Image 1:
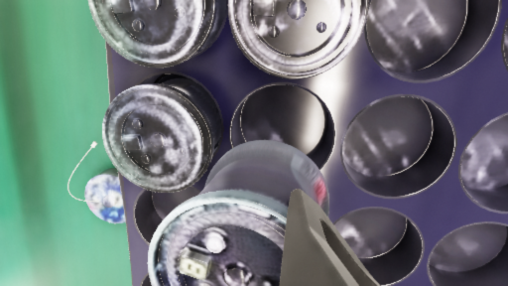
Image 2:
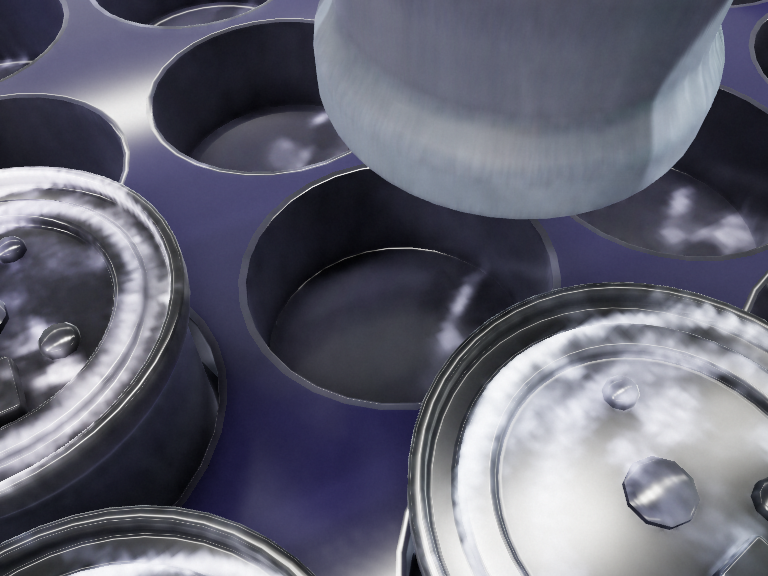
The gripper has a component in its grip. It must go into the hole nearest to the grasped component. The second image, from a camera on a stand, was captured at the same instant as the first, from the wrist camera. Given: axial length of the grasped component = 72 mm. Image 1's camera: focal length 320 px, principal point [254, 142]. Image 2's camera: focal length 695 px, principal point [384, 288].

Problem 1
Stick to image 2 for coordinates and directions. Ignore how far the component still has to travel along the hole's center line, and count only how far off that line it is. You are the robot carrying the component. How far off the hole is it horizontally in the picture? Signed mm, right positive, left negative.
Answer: +19.6 mm
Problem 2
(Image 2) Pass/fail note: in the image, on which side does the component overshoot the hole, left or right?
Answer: Right
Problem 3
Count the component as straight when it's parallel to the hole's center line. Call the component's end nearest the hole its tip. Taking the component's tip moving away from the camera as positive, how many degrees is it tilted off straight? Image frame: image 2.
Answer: 5°
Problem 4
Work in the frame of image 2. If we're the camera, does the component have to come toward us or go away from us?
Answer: toward us
